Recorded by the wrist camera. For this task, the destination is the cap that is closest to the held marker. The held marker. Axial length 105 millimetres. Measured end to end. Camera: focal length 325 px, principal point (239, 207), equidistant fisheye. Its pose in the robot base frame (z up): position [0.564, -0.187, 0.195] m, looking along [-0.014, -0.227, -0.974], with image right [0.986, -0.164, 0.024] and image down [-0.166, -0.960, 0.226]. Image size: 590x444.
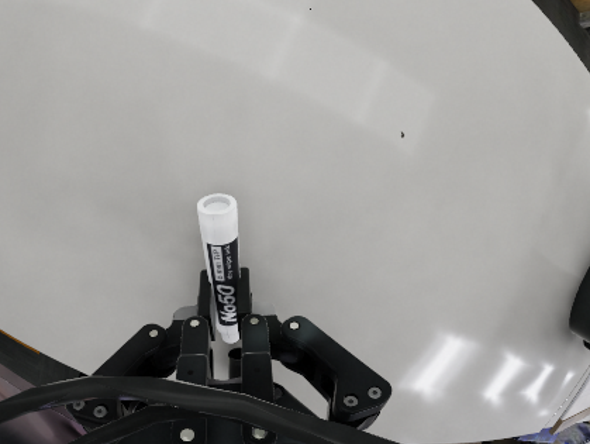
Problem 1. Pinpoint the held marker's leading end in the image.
(230, 336)
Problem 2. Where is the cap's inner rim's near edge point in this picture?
(239, 359)
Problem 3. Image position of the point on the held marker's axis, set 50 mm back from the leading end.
(225, 286)
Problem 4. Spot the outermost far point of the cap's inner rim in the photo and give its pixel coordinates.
(238, 348)
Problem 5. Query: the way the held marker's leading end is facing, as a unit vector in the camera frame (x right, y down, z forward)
[0.05, 0.84, 0.54]
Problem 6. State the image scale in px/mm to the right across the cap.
1.4
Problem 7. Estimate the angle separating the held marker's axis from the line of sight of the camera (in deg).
35°
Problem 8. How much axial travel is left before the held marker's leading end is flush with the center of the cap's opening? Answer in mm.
19 mm
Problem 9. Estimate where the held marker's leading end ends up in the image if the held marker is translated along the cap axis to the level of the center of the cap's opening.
(233, 356)
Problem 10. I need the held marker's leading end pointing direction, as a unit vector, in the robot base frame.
[-0.10, -0.94, -0.34]
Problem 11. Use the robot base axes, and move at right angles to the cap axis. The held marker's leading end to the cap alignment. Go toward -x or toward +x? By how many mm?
+x, 4 mm
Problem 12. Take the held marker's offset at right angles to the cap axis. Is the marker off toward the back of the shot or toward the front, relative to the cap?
Toward the front
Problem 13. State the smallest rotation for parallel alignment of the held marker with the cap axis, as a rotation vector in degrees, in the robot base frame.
[-19, 2, 1]
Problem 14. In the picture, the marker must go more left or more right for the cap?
More right
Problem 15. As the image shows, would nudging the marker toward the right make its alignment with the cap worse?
No
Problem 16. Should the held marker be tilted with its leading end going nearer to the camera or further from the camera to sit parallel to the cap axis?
nearer
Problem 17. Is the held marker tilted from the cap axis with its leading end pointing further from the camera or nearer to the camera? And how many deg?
further, 19°
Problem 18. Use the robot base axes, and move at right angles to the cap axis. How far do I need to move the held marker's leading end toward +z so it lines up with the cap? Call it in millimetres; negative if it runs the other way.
-3
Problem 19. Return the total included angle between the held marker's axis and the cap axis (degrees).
19°
